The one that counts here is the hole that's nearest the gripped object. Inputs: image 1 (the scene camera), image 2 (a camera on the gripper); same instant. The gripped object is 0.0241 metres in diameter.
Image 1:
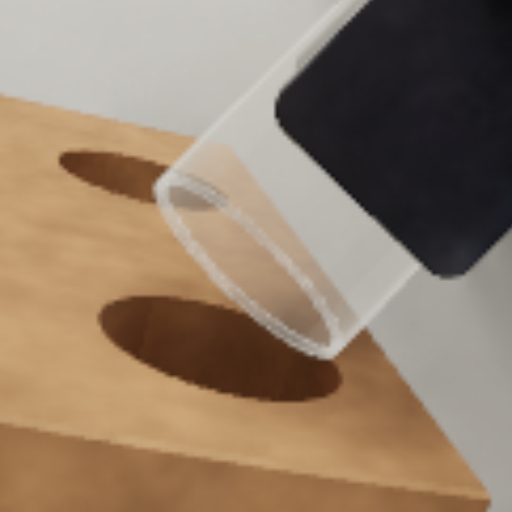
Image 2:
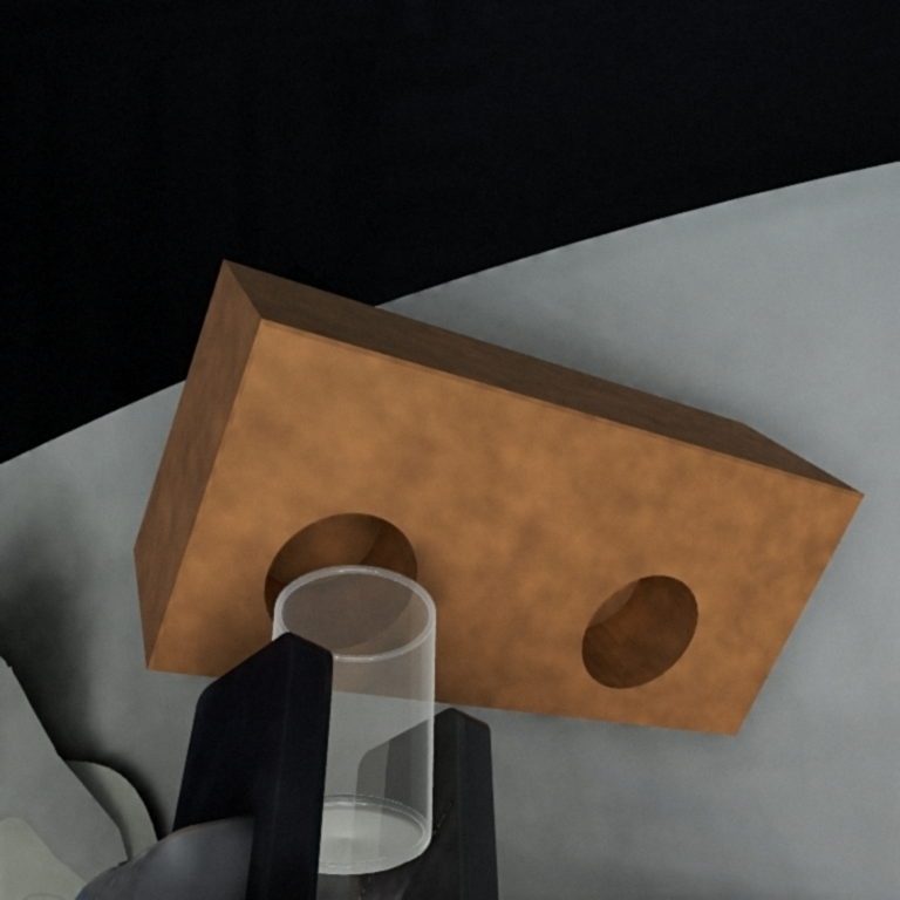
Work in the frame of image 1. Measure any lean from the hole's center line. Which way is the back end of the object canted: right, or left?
It's canted right.
